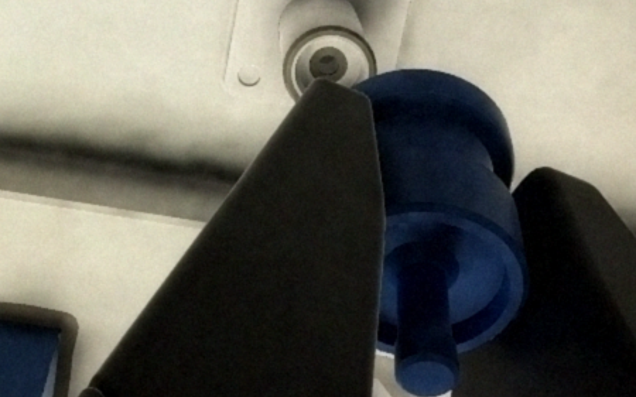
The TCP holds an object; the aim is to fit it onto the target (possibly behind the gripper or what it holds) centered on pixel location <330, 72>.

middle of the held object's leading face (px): (412, 146)
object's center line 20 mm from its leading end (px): (425, 348)
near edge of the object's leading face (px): (383, 69)
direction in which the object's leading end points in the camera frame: [0.09, -0.52, 0.85]
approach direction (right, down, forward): [-0.02, -0.29, 0.96]
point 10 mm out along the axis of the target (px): (340, 110)
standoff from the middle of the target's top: 13.3 mm
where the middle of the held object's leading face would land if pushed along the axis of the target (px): (389, 90)
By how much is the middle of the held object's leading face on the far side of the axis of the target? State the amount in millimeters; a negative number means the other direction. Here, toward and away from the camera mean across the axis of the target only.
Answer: 3.4
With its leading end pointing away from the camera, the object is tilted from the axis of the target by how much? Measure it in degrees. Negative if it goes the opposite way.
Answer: -12
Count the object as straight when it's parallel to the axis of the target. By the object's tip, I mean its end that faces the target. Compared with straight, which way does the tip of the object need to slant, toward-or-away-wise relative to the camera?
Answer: Away from the camera
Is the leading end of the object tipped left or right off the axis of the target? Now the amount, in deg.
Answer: right, 11 degrees
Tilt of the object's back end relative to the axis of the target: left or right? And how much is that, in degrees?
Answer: left, 11 degrees
